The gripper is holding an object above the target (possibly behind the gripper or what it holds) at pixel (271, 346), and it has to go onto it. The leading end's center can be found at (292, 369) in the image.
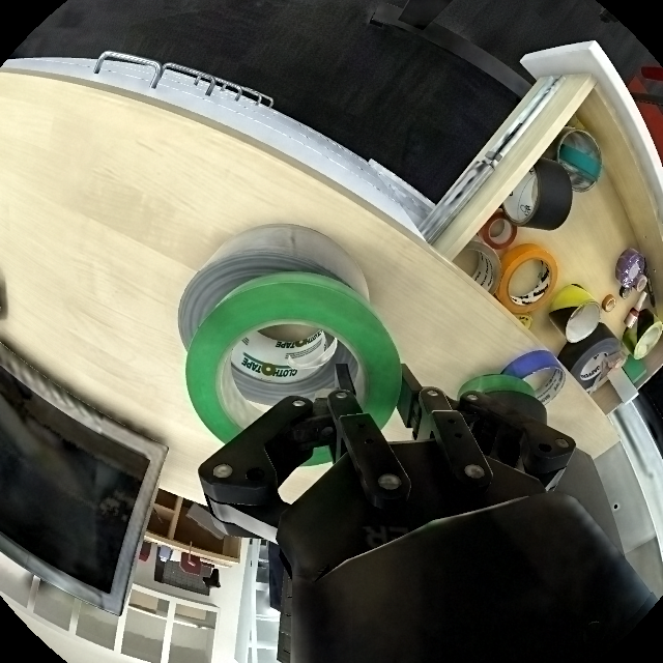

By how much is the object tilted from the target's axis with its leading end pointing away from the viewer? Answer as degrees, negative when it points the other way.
18
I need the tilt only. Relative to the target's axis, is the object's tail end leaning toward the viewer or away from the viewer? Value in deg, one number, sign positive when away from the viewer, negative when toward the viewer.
-18
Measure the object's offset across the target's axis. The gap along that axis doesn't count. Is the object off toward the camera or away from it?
toward
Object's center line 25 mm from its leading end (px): (288, 392)
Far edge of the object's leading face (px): (275, 440)
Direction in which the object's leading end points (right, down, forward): [-0.04, -0.37, 0.93]
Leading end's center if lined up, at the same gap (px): (263, 375)
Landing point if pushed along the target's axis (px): (297, 340)
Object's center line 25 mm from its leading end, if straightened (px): (286, 403)
